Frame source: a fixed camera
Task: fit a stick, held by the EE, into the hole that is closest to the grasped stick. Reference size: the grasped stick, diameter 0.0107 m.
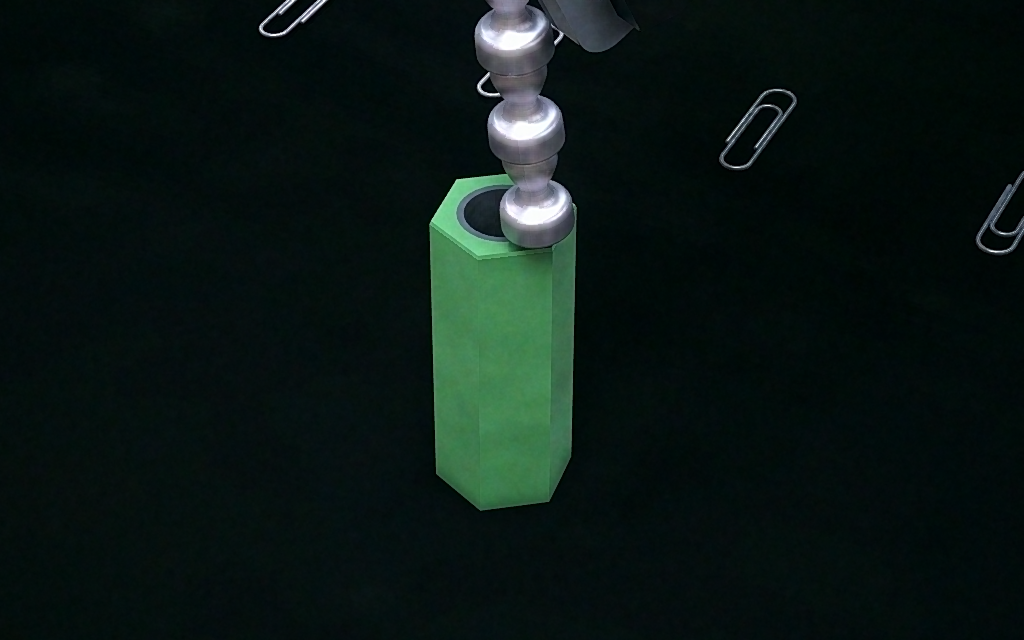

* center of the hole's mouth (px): (503, 212)
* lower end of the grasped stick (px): (538, 224)
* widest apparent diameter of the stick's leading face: 74 px
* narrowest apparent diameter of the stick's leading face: 49 px
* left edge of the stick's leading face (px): (501, 227)
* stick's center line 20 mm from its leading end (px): (524, 118)
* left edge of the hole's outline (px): (463, 212)
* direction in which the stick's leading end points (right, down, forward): [0.10, 0.71, 0.69]
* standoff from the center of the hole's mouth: 3 mm
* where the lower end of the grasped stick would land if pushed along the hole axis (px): (538, 238)
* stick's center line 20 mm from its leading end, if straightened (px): (539, 111)
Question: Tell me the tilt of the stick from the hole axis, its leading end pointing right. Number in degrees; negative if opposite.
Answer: +6
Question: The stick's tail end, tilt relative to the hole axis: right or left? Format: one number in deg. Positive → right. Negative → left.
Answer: -6
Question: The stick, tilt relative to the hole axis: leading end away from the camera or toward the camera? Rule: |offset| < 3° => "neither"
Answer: away
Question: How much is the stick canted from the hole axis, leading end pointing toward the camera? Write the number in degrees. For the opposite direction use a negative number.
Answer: -4
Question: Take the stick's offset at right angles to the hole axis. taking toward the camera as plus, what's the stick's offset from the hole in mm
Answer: +6 mm
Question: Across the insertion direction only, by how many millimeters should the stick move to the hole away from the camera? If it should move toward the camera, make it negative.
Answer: +6 mm
